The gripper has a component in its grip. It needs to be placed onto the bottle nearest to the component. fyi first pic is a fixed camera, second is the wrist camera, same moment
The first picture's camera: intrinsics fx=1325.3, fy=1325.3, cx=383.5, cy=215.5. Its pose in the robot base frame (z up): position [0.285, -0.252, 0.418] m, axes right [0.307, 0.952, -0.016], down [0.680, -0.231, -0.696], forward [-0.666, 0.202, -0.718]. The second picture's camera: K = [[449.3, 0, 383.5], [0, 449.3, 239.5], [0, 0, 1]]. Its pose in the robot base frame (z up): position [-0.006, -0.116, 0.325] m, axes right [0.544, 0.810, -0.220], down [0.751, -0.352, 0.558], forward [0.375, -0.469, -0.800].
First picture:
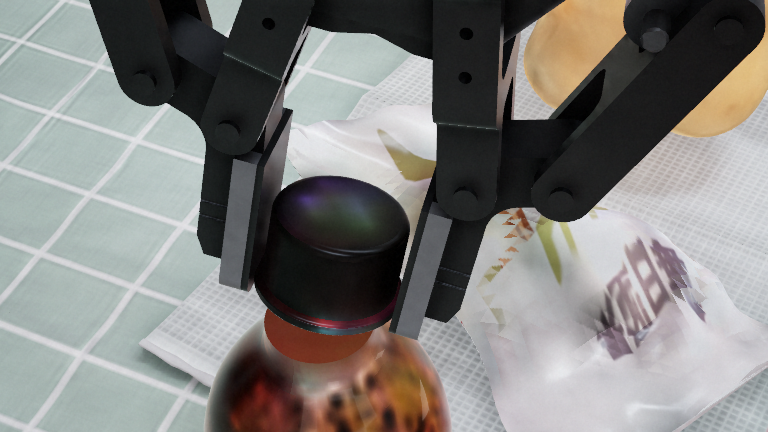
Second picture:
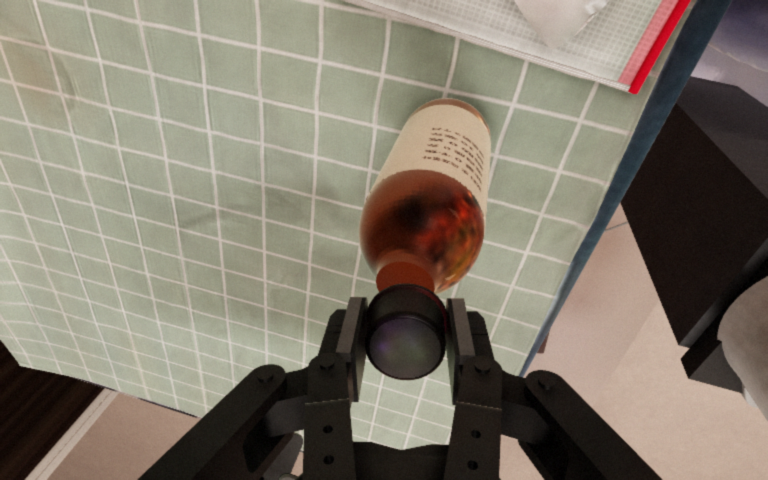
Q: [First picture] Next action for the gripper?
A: Tilt the component's tail end 12° to the left and 10° toward the viewer, pivoting on its leading end. Shift the component 2.5 mm to the left and 4.6 mm away from the viewer. Then guide it straight on.
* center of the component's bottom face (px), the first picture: (328, 286)
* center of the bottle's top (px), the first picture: (319, 319)
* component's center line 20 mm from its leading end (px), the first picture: (341, 215)
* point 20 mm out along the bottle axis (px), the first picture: (315, 262)
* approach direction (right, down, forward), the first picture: [0.02, 0.70, 0.72]
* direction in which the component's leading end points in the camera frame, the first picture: [-0.17, 0.81, 0.57]
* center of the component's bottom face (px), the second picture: (406, 319)
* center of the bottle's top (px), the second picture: (404, 285)
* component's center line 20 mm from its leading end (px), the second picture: (404, 347)
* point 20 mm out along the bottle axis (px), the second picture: (395, 317)
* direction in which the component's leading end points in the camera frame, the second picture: [0.08, -0.37, 0.93]
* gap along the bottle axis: 16.7 mm
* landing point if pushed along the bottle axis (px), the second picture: (413, 292)
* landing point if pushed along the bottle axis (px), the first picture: (331, 333)

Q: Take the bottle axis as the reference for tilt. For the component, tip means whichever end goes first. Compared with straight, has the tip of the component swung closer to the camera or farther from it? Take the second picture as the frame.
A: farther

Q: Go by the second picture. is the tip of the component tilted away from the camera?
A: yes
